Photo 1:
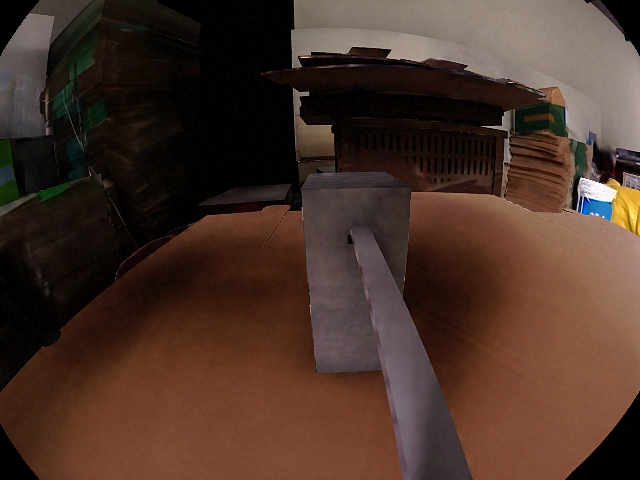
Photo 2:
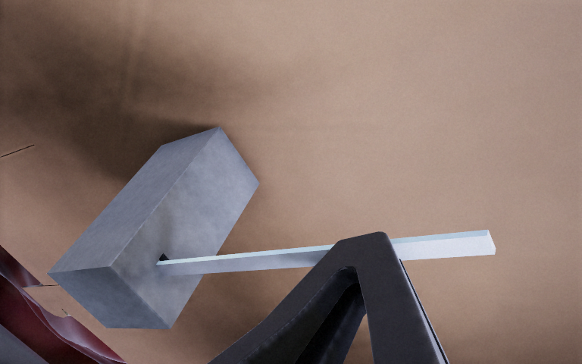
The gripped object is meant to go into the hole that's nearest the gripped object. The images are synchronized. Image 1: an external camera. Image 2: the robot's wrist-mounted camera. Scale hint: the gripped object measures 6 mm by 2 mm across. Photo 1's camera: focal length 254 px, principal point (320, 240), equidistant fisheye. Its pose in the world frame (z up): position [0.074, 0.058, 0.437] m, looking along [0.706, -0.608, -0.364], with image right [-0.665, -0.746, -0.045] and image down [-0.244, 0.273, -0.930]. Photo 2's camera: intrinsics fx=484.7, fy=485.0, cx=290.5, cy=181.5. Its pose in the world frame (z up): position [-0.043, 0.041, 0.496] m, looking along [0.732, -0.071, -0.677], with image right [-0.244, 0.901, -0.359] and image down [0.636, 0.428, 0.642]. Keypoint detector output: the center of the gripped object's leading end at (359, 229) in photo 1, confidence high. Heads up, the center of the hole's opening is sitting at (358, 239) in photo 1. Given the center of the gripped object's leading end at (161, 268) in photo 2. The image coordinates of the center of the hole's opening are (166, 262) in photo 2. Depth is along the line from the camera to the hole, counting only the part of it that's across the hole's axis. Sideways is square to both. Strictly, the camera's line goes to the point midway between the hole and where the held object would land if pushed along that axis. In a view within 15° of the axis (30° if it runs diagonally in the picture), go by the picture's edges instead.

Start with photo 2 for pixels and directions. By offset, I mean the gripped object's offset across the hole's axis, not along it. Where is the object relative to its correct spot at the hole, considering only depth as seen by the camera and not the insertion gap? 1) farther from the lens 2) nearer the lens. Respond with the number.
2
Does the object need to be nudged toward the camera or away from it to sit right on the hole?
Away from it
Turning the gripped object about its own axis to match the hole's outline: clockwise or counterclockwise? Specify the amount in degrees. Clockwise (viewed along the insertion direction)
3 degrees counterclockwise
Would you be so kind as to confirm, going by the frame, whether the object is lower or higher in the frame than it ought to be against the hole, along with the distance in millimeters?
Lower, 2.2 mm
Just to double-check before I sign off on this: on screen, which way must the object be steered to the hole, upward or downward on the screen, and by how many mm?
Upward, 2.2 mm
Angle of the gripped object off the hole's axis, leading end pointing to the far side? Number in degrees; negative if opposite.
1
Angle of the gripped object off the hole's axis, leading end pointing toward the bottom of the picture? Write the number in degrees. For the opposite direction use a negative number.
-1
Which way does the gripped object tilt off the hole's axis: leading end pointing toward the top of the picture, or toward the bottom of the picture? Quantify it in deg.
1 degree up
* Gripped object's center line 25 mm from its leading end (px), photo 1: (371, 262)
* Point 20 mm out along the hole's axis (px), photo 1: (366, 266)
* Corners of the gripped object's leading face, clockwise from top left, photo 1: (350, 226), (368, 226), (368, 232), (350, 232)
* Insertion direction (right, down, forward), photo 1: [0.03, -0.37, 0.93]
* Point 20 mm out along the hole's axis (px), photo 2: (202, 258)
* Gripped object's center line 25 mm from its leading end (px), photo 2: (206, 265)
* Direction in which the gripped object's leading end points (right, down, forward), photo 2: [-0.79, 0.16, 0.59]
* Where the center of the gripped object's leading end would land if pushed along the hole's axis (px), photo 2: (161, 268)
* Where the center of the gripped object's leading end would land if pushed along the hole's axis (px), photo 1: (359, 229)
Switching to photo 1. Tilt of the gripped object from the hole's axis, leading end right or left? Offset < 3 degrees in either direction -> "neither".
neither
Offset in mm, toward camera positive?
3.2 mm
